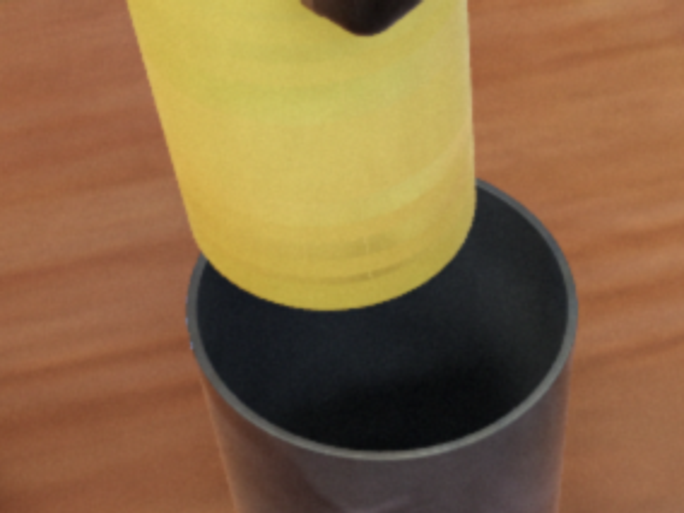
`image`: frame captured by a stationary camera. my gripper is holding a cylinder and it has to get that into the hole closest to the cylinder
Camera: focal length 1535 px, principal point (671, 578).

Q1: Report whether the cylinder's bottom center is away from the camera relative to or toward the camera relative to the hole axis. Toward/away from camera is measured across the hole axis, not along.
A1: Away
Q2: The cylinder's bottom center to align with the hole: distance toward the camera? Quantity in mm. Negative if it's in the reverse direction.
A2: 1.0
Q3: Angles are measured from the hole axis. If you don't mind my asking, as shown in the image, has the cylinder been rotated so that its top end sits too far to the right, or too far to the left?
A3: Its top end sits 1.8° too far to the left.
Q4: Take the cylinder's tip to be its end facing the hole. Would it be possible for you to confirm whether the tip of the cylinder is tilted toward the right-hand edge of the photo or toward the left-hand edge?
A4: It is tilted toward the right-hand edge.
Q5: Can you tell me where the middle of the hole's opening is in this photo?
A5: (385, 300)
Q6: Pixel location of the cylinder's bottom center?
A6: (333, 199)
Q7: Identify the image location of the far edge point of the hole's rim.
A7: (371, 164)
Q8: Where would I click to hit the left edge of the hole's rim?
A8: (195, 311)
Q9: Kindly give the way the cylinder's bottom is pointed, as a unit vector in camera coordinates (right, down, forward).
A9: [-0.08, 0.48, 0.87]
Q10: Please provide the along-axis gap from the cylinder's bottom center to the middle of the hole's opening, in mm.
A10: 15.4 mm
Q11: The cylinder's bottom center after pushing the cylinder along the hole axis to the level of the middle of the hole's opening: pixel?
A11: (344, 295)
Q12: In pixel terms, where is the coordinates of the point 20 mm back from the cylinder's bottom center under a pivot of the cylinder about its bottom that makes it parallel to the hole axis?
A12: (316, 48)
